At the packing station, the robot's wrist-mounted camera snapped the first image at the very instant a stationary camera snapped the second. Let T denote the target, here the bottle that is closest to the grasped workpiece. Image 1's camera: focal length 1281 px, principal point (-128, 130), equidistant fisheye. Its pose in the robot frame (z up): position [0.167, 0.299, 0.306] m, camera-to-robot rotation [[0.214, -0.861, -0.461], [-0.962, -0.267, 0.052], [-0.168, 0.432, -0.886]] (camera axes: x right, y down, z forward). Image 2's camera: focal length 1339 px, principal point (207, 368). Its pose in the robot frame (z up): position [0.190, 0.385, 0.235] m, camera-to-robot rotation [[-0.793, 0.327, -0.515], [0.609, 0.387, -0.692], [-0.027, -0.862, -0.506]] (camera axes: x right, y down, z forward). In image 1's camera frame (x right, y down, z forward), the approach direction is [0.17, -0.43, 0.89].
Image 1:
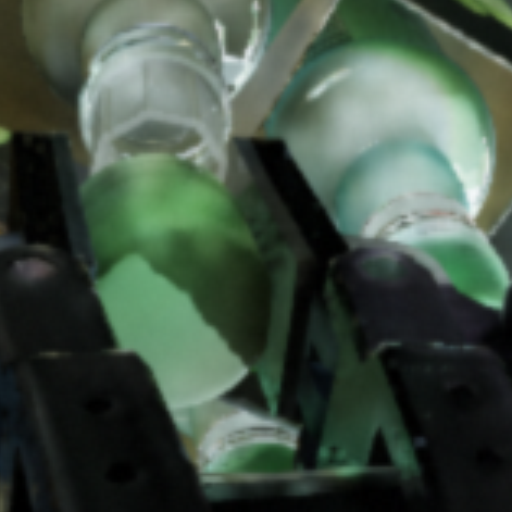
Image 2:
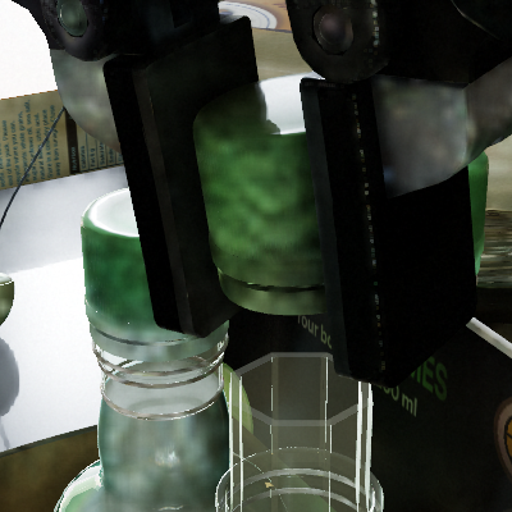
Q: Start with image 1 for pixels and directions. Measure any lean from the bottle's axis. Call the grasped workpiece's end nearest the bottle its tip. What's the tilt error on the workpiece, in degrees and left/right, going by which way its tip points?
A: 7° left
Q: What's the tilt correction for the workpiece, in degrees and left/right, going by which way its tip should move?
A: 7° right
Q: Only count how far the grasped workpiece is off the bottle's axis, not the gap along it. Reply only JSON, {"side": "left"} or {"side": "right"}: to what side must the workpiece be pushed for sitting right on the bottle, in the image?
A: {"side": "right"}
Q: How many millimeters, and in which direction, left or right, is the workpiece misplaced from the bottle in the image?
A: 2 mm, left
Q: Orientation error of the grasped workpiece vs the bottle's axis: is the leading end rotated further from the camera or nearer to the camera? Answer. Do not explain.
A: further
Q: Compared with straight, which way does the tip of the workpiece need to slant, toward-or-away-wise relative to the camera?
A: Toward the camera
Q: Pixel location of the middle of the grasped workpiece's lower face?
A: (148, 239)
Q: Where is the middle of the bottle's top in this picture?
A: (158, 173)
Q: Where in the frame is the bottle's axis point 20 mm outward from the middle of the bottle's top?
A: (163, 243)
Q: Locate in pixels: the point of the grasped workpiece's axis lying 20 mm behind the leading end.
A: (172, 314)
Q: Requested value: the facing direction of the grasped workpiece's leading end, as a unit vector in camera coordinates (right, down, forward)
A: [0.05, -0.37, 0.93]
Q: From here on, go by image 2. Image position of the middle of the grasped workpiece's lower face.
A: (315, 270)
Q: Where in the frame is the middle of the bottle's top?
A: (300, 387)
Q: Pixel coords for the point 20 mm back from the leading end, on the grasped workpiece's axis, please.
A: (295, 124)
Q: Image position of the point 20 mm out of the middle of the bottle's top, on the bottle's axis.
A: (301, 255)
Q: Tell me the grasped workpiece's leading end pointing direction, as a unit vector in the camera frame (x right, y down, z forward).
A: [0.16, 0.86, 0.48]
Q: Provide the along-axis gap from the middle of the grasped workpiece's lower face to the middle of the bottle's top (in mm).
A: 18 mm
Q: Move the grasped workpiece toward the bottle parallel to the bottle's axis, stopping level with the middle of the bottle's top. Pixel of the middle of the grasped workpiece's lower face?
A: (313, 389)
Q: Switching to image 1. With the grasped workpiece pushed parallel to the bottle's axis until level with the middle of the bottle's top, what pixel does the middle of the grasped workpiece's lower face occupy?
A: (146, 176)
